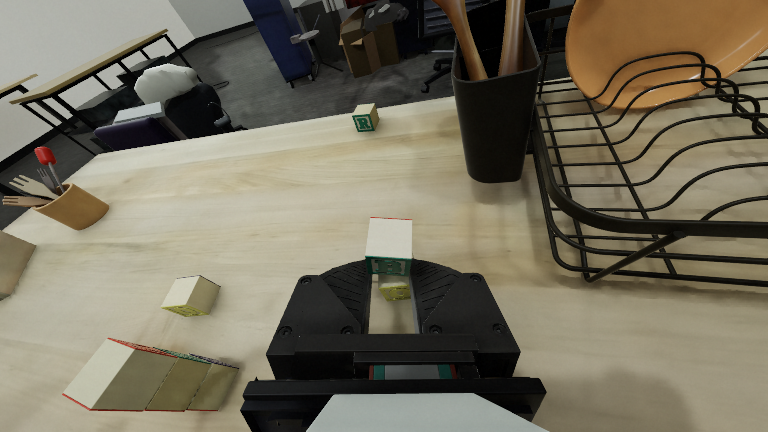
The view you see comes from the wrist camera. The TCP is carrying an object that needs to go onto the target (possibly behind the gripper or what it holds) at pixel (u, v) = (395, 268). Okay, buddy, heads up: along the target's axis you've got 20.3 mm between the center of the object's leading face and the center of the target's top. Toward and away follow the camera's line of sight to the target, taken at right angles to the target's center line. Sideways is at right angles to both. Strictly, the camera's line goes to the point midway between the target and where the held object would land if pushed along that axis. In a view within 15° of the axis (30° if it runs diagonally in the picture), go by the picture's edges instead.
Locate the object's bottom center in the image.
(389, 256)
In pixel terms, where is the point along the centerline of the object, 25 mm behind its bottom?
(389, 240)
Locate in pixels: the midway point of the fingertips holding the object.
(388, 256)
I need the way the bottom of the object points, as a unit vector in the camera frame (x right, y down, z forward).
[0.02, 0.56, 0.83]
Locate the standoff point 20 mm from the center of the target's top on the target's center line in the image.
(390, 256)
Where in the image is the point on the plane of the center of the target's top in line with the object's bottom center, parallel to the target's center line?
(395, 268)
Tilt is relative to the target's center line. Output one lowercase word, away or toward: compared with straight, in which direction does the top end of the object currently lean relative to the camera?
toward
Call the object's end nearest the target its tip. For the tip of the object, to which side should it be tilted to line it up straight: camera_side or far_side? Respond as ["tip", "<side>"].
["tip", "camera_side"]
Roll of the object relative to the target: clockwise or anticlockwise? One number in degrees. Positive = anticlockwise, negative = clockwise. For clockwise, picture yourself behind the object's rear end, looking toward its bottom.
-6
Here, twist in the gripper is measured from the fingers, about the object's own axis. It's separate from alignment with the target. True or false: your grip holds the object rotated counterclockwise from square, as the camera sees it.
False
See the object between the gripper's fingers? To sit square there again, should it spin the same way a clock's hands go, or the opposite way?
It should spin the opposite way to a clock's hands, by 5°.
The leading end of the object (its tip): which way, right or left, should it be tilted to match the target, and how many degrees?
Right, 10°
